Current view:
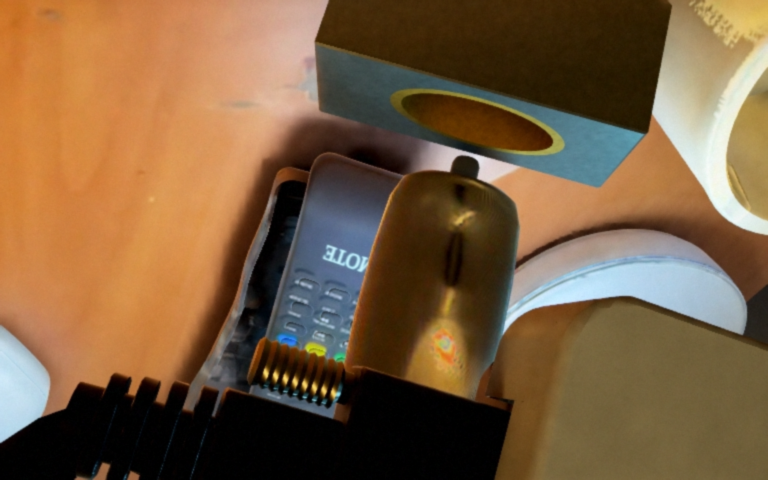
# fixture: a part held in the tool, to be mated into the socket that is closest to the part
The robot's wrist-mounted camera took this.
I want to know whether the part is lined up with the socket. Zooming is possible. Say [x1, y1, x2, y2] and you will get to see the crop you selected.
[140, 30, 590, 480]
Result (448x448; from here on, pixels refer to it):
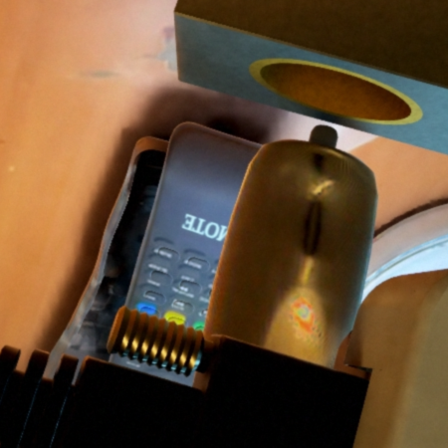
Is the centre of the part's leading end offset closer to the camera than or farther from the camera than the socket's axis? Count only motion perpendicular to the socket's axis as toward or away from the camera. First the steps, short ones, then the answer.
Leading end at [325, 130], socket at [335, 92]
Gap along the axis ≈ 1.8 mm
Pushed straight in, it lands at [326, 124]
Its miss has a component of 32.8 px farther from the camera
Scale that way ≈ 1.74 px/mm
Offset = 32.8 / 1.74 = 18.9 mm
So: Farther
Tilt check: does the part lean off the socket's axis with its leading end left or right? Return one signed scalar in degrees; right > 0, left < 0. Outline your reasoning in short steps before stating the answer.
Leading end at [325, 130]
50 mm back along its center line: [283, 308]
If it were straight, that would be at [278, 307]
The difference has a component of 5.4 px right
At about 4.02 px/mm, that's 5.4 / 4.02 = 1.3 mm
Its back end leans asin(1.3 / 50) = 1° that way, so its leading end points left
So: -1
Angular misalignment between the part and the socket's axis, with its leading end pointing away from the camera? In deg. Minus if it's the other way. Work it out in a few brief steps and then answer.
If it were straight, the part would be seen about 65° from end-on
It's seen about 65° from end-on
Its back end leans 65 - 65 = 0°
So: 0
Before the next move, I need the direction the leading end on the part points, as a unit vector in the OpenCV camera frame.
[0.24, -0.92, 0.31]
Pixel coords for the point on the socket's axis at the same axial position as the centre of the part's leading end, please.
[333, 99]
